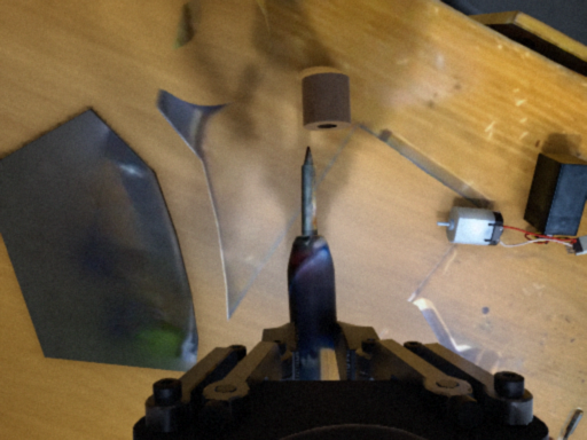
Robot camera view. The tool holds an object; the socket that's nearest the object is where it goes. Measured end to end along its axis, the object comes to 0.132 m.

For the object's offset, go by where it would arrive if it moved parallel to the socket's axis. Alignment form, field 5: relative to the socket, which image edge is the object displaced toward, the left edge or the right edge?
Left edge
